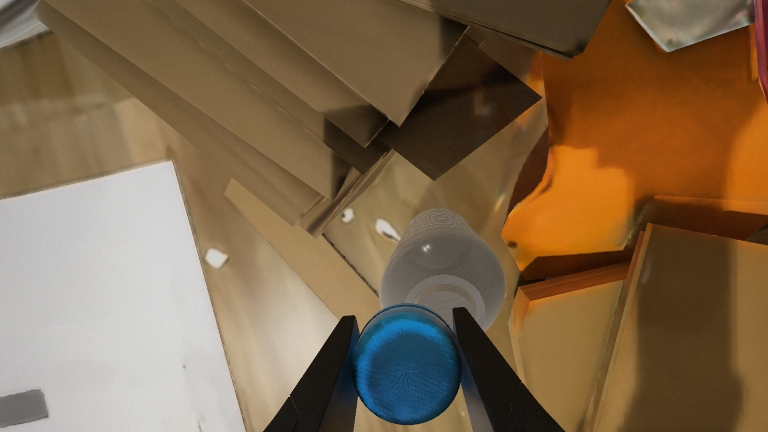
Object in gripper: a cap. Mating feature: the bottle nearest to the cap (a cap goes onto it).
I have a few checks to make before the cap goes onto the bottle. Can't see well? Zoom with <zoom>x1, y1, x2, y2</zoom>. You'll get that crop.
<zoom>280, 182, 530, 432</zoom>
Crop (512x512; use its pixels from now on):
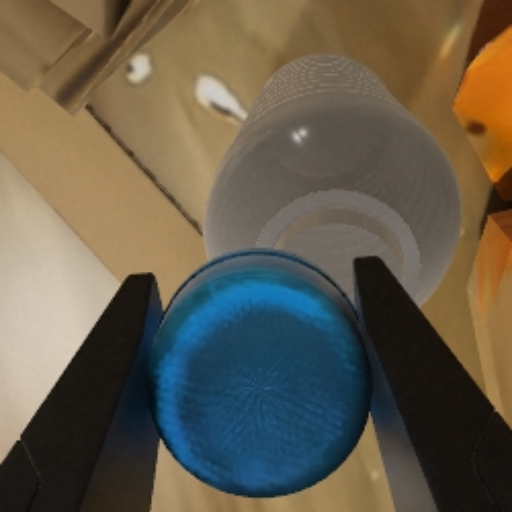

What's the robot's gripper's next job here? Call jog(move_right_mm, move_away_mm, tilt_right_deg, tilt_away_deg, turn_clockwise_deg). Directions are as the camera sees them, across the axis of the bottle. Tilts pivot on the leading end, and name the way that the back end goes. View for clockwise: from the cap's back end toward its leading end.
jog(13.6, 3.8, -1, 9, 0)

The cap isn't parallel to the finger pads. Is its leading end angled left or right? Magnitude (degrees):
left, 1.1 deg

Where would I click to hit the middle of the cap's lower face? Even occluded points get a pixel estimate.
(260, 352)

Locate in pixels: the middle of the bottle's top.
(336, 290)

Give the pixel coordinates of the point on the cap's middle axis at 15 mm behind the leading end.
(259, 384)

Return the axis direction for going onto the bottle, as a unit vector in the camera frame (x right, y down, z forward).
[0.07, -0.13, 0.99]

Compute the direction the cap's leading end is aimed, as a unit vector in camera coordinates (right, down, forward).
[0.07, 0.03, 1.00]

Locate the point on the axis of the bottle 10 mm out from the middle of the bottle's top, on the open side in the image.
(340, 311)

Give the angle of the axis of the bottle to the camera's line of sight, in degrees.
21.9 deg

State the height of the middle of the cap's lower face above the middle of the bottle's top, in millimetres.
33 mm

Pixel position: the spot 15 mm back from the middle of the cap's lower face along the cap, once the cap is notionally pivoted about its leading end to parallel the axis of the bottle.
(259, 402)

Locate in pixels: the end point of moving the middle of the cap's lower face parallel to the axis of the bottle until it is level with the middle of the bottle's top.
(263, 275)
